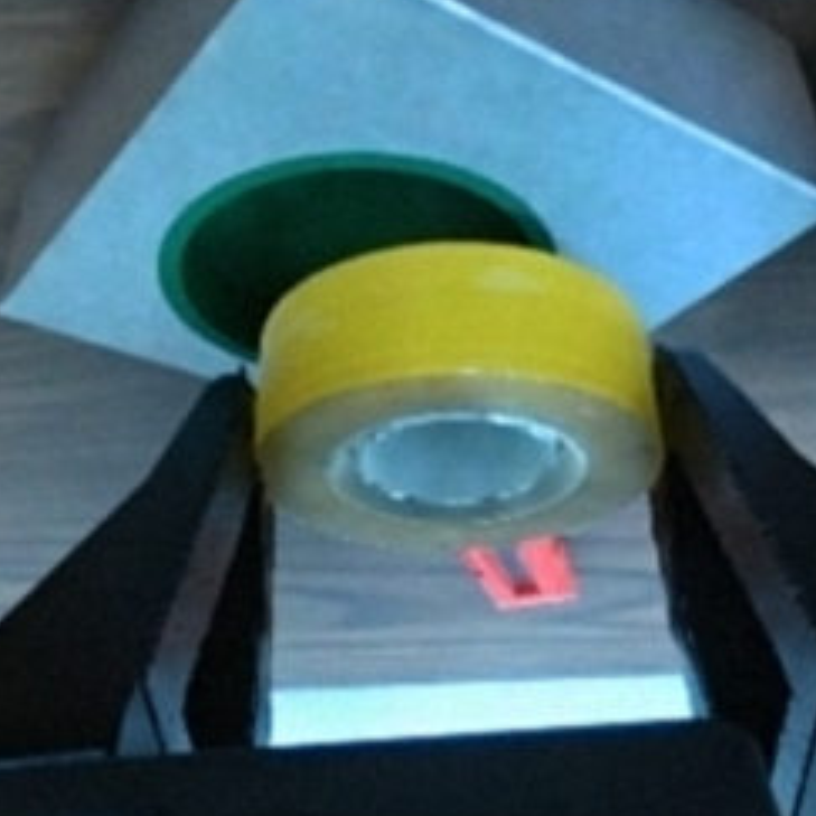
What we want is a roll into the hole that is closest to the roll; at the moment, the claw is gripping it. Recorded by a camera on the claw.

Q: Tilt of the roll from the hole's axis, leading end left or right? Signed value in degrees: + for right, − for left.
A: 1
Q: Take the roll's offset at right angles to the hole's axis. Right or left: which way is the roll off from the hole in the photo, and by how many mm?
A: Right, 14 mm
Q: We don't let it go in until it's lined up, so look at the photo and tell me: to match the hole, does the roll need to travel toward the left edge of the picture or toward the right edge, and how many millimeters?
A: Toward the left edge, 14 mm
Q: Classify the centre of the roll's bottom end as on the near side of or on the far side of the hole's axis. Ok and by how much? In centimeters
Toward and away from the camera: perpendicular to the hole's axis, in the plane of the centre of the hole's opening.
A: Near side, 0.6 cm
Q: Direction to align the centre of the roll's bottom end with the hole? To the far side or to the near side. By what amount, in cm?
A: Far side, 0.6 cm
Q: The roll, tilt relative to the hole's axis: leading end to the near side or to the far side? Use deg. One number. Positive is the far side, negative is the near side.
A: -1
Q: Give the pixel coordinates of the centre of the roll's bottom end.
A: [452, 349]
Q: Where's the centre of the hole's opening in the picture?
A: [359, 280]
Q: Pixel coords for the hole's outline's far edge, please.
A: [366, 371]
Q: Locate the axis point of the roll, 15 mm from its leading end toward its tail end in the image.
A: [456, 446]
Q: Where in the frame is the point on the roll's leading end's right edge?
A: [642, 347]
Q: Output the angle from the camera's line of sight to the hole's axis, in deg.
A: 55°
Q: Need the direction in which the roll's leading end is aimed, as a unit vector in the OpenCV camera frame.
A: [-0.01, -0.78, 0.63]
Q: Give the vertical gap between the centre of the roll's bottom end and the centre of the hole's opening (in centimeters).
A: 1.7 cm
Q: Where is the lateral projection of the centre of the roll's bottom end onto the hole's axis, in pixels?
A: [359, 373]
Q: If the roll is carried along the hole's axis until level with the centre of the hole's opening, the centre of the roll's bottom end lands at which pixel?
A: [446, 256]
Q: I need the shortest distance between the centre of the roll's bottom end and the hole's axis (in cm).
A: 1.5 cm
